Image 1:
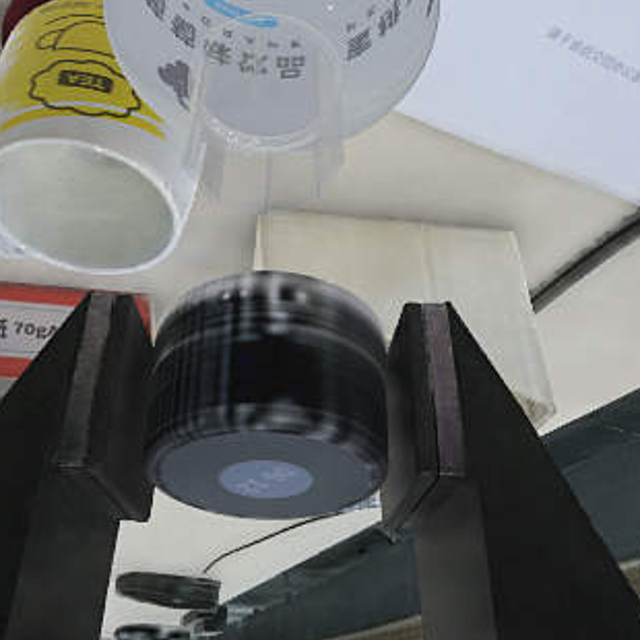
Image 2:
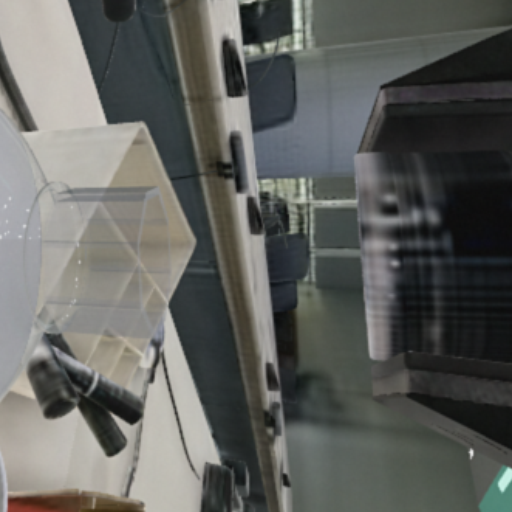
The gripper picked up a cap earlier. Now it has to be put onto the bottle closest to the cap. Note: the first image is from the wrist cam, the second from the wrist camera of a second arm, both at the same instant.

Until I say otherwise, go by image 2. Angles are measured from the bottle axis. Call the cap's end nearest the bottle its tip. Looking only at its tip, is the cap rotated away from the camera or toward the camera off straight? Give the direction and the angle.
Away from the camera, 5°
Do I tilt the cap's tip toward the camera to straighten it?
Yes.
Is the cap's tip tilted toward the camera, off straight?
No.
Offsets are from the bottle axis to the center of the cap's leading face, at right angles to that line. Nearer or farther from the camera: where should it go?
nearer
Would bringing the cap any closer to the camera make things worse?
No
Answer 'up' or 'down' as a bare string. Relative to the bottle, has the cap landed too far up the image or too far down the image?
up
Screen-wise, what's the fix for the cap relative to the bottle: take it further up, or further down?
Take it further down on the screen.
